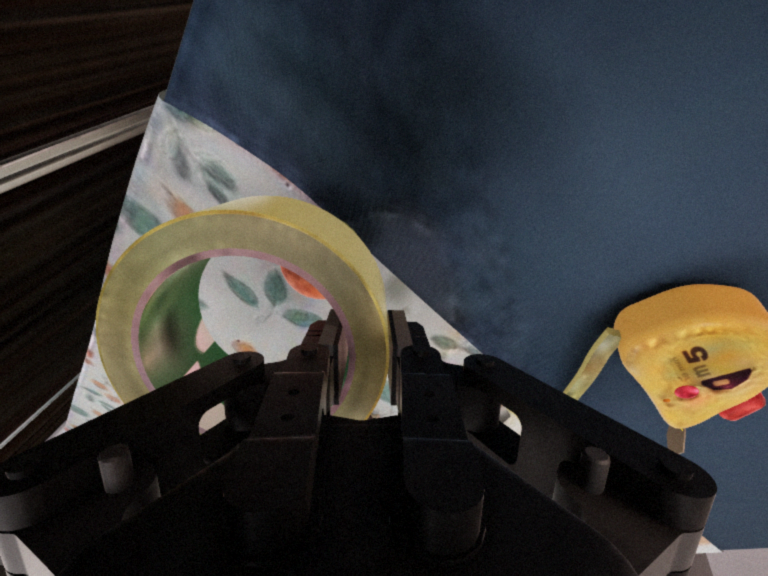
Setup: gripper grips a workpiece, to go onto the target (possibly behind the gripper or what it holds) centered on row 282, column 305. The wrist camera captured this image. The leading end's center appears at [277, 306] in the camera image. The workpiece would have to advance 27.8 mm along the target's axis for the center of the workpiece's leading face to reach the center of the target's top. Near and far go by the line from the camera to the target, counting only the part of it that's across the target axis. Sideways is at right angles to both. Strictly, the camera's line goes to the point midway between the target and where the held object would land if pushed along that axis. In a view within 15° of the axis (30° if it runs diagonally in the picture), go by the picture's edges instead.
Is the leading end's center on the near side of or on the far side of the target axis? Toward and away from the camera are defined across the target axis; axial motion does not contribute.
near side
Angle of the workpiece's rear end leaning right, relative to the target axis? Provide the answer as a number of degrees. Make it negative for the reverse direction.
1.2
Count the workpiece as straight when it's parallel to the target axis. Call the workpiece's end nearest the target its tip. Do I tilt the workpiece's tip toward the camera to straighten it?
Yes.
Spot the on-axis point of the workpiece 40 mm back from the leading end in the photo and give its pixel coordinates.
[251, 346]
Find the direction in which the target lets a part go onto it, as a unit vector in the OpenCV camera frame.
[0.26, -0.62, 0.74]
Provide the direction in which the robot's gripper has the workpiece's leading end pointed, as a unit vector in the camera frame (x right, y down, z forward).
[-0.02, -0.33, 0.94]
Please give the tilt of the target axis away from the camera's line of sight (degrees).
47.2°
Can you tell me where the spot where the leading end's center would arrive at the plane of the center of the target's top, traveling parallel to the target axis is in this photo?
[302, 272]
